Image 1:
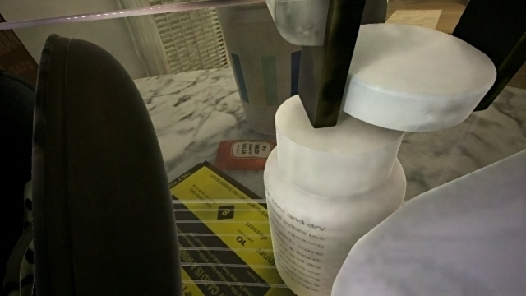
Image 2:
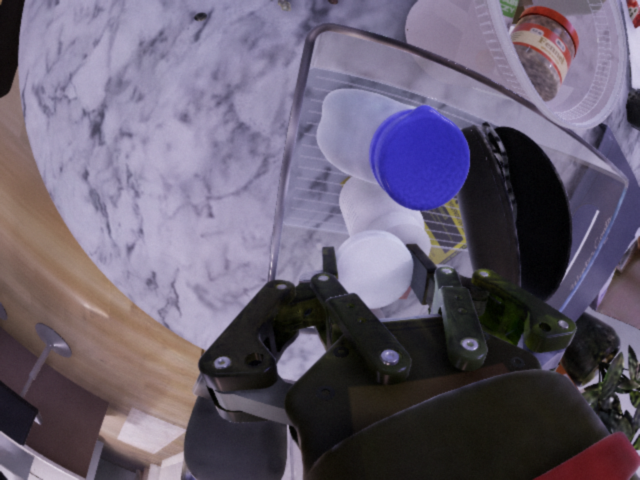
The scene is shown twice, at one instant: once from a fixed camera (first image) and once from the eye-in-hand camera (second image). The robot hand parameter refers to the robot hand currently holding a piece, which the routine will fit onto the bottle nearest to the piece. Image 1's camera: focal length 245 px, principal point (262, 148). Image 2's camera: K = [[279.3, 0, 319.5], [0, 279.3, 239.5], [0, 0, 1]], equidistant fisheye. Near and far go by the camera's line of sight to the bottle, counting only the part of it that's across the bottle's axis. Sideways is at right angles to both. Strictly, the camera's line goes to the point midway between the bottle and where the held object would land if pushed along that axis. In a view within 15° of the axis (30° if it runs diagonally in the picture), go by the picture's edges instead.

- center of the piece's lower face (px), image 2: (371, 266)
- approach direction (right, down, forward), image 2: [-0.08, -0.50, 0.86]
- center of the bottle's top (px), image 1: (336, 114)
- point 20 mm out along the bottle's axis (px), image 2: (411, 272)
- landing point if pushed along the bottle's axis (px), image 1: (387, 98)
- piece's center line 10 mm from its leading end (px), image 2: (374, 274)
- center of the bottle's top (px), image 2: (400, 253)
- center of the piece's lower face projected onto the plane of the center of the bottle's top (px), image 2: (369, 261)
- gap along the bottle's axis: 5.1 mm
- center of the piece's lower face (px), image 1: (390, 84)
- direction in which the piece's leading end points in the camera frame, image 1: [0.02, 0.69, 0.73]
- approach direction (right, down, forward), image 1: [0.10, 0.78, 0.61]
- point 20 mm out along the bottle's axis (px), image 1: (343, 51)
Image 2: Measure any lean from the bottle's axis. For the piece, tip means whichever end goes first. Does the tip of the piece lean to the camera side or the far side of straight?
It leans to the far side, by 9.6°.
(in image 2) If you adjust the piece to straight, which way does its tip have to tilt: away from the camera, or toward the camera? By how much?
Toward the camera, 9.6 degrees
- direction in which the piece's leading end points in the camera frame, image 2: [-0.02, -0.36, 0.93]
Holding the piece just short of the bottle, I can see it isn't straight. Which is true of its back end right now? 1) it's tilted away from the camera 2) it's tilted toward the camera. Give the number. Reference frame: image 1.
2
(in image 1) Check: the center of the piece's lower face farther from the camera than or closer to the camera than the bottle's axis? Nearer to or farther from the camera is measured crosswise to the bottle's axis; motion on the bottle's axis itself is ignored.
farther
